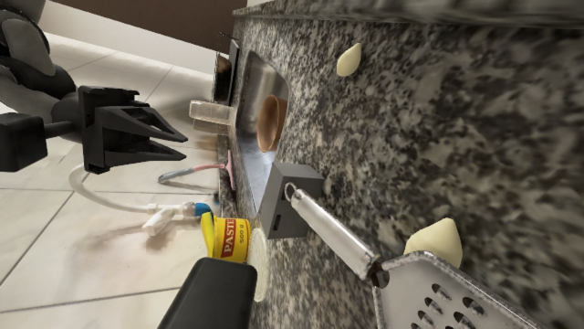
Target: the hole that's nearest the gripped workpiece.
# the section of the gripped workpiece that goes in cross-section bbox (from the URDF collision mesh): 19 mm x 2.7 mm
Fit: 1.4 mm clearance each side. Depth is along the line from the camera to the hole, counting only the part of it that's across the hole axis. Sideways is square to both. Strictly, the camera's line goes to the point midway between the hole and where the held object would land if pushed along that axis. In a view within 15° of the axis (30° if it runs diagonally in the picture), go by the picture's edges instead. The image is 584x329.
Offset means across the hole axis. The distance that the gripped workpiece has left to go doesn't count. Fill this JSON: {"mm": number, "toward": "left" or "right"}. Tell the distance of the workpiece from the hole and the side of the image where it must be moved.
{"mm": 3, "toward": "left"}
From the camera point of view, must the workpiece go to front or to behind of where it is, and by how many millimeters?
To behind, 5 mm
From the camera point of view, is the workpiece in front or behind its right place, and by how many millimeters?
In front, 5 mm
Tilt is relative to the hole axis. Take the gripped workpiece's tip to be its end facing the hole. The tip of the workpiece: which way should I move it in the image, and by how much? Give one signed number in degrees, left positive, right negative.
-8°
